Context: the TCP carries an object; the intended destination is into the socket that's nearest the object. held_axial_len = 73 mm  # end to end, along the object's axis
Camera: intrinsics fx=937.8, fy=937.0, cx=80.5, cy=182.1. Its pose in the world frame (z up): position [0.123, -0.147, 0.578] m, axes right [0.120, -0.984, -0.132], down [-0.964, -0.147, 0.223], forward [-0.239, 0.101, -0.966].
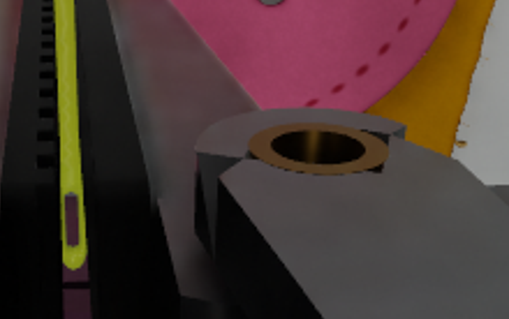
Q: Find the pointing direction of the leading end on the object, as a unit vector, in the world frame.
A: [-0.96, -0.11, -0.27]

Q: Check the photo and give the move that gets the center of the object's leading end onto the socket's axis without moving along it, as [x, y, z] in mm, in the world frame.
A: [0.1, -0.8, 0.9]

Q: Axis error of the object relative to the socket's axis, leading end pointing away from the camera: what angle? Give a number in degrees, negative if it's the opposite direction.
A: 16

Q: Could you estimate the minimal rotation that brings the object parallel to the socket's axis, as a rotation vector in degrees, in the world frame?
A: [-2, 15, 2]

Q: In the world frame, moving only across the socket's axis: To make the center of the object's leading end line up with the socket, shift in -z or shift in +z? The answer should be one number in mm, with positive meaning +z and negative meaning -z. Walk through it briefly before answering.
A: Move right ≈ 0.7 mm, along [0.14, -0.98, -0.14]
Move away from the camera ≈ -1.0 mm, along [-0.02, 0.14, -0.99]
z: 0.7 × -0.14 + -1.0 × -0.99 = 0.9 mm
=> 0.9

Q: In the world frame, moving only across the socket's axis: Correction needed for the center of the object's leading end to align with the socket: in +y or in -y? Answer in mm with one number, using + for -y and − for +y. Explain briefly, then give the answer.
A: Move right ≈ 0.7 mm, along [0.14, -0.98, -0.14]
Move away from the camera ≈ -1.0 mm, along [-0.02, 0.14, -0.99]
y: 0.7 × -0.98 + -1.0 × 0.14 = -0.8 mm
=> 0.8
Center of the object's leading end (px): [73, 267]
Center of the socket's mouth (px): [79, 285]
